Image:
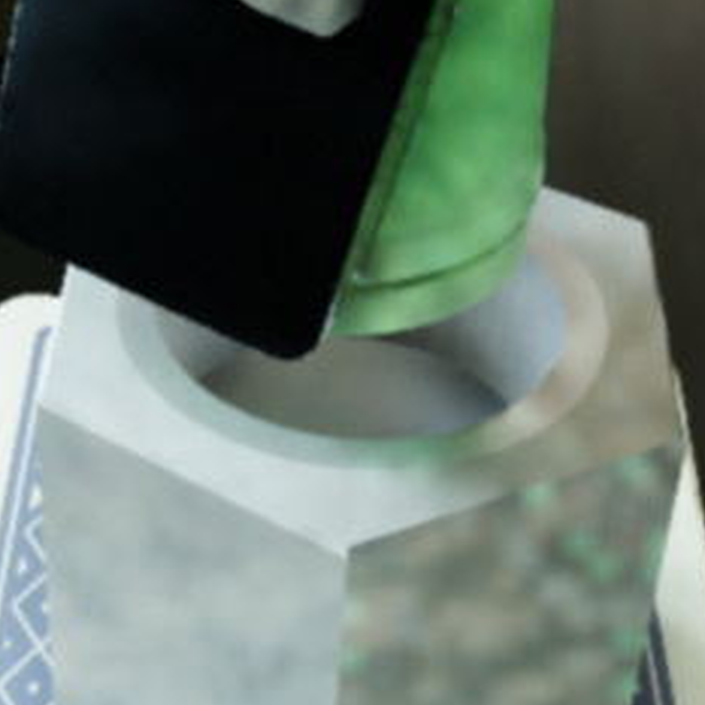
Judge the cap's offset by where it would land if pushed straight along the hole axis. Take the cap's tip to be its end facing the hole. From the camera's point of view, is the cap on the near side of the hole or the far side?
The far side.

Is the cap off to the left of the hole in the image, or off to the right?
It's off to the left.

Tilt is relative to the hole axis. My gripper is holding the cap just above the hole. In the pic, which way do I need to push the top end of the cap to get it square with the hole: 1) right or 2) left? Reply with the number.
1

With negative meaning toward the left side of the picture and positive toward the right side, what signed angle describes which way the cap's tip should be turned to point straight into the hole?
-2°

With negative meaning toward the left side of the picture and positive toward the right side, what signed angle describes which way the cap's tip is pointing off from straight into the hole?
+2°
